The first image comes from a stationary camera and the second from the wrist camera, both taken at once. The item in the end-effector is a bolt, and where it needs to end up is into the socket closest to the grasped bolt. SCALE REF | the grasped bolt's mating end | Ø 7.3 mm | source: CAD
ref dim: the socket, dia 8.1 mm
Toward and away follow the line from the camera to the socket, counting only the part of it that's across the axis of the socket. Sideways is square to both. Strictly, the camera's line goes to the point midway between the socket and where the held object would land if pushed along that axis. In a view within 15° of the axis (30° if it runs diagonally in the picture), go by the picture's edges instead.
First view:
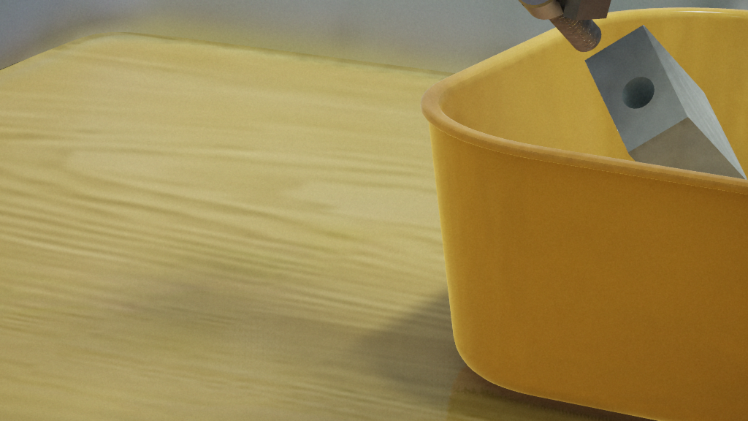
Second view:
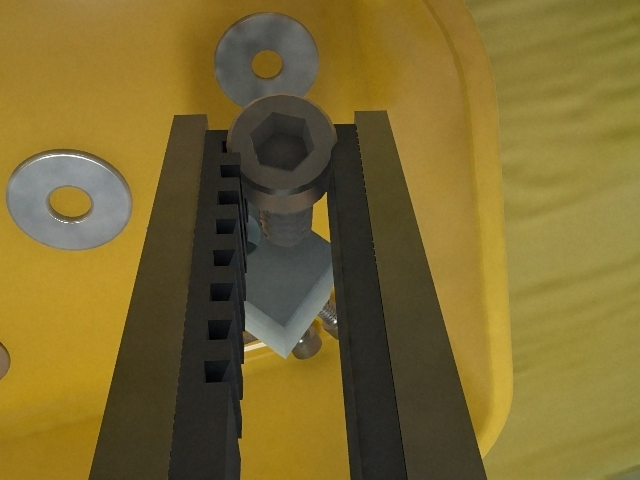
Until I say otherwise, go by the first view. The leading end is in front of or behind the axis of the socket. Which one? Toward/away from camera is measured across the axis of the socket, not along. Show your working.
The first view: leading end at x=587, y=38, socket at x=638, y=92
The second view: leading end at x=286, y=222, socket at x=236, y=234
Let g be the gap along the axis, d the offset away from the first view's camera, and s the offset to the right in the first view
s ≈ 0.0 mm
In the first view it looks 17.1 mm out along the axis: 0.56 g + 0.83 d = 17.1
In the second view it looks 0.0 mm out along the axis: 0.3 g - 0.56 d - 0.77 s = 0.0
Solving: g = 17.0 mm, d = 9.1 mm
Answer: Behind
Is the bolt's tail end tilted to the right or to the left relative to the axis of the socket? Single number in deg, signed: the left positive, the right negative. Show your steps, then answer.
Leading end at x=587, y=38
10 mm back along its center line: x=570, y=19
If it were straight, that would be at x=570, y=19
The difference has a component of 0.6 px to the right
At about 4.4 px/mm, that's 0.6 / 4.4 = 0.1 mm
Its tail end leans asin(0.1 / 10) = 1° that way, so its leading end points to the left
Answer: -1
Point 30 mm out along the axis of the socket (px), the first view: x=587, y=38
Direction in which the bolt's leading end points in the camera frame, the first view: [0.44, 0.38, 0.81]
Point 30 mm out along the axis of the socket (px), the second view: x=219, y=166
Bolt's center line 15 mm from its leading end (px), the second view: x=284, y=186
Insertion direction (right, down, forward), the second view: [-0.04, 0.28, 0.96]
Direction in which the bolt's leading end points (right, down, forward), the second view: [-0.03, 0.27, 0.96]
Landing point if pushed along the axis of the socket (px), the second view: x=286, y=254
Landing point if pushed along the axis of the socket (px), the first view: x=616, y=69
